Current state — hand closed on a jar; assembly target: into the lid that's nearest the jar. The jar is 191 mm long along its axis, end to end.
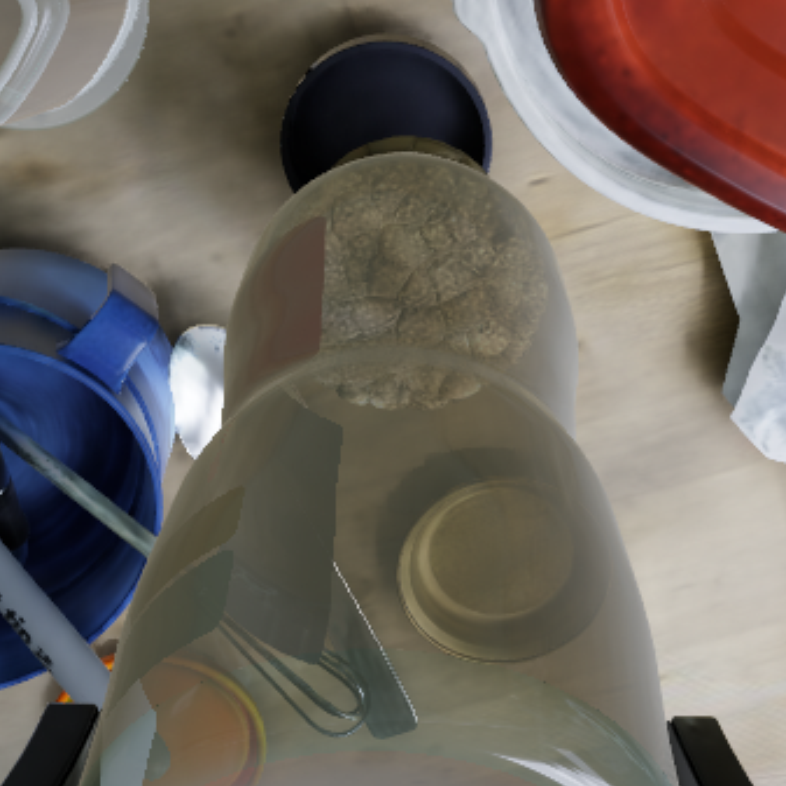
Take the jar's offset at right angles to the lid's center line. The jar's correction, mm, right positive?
-7.8 mm
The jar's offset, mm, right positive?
7.8 mm
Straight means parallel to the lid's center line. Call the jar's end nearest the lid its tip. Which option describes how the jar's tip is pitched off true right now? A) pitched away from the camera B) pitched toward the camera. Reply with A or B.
B
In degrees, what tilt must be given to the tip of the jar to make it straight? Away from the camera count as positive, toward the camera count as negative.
+9°
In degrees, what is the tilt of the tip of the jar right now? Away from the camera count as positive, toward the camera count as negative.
-9°
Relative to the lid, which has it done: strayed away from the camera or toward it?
away
